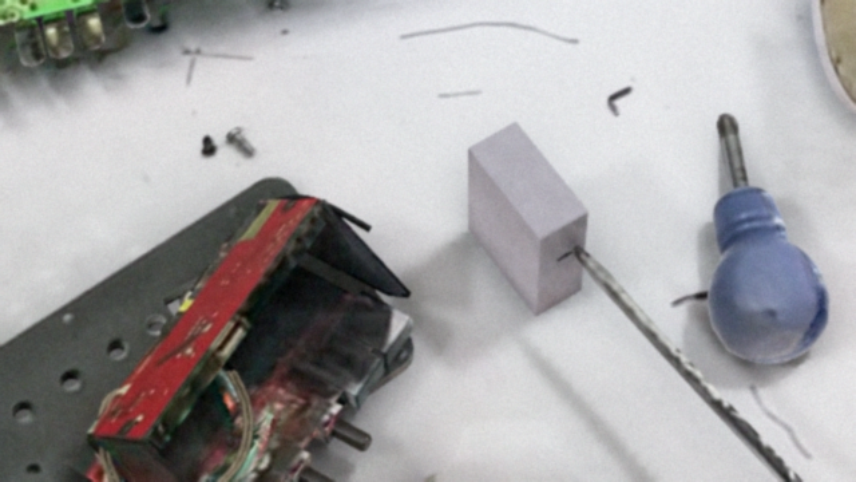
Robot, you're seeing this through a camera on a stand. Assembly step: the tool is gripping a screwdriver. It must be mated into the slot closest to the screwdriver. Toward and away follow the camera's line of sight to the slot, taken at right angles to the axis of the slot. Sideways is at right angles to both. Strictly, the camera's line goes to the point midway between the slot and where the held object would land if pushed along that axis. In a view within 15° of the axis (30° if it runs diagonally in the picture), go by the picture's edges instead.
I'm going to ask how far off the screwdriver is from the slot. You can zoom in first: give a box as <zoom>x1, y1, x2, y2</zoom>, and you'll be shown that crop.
<zoom>530, 190, 670, 330</zoom>
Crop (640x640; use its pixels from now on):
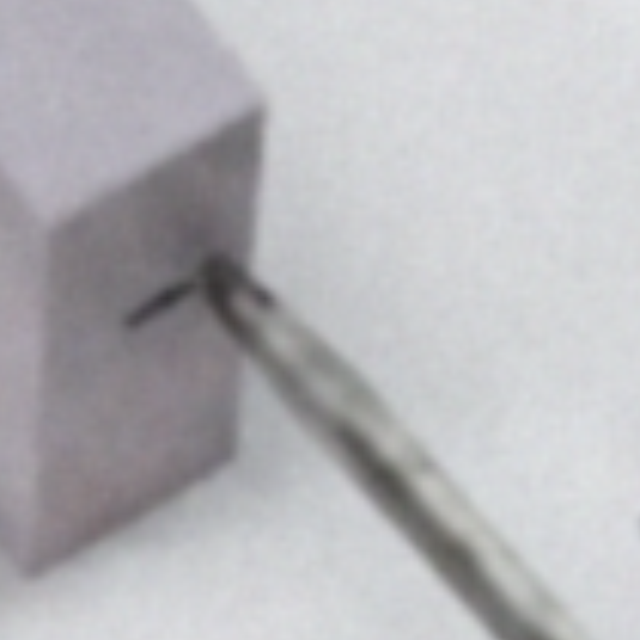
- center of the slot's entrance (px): (162, 301)
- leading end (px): (206, 264)
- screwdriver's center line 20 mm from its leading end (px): (393, 469)
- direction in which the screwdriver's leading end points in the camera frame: [-0.60, -0.68, 0.41]
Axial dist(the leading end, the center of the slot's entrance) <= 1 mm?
yes
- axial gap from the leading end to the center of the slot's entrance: 0.4 mm
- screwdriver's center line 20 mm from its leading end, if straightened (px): (376, 480)
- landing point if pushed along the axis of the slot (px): (202, 259)
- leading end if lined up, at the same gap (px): (165, 306)
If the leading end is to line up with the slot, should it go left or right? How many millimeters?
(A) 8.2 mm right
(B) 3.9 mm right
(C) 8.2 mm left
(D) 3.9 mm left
D
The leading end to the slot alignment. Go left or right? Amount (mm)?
3.9 mm left
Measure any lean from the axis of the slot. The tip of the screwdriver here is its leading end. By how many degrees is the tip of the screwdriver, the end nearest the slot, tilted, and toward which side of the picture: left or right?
4° to the left
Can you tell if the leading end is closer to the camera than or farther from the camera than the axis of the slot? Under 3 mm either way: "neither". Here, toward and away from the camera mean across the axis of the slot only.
neither
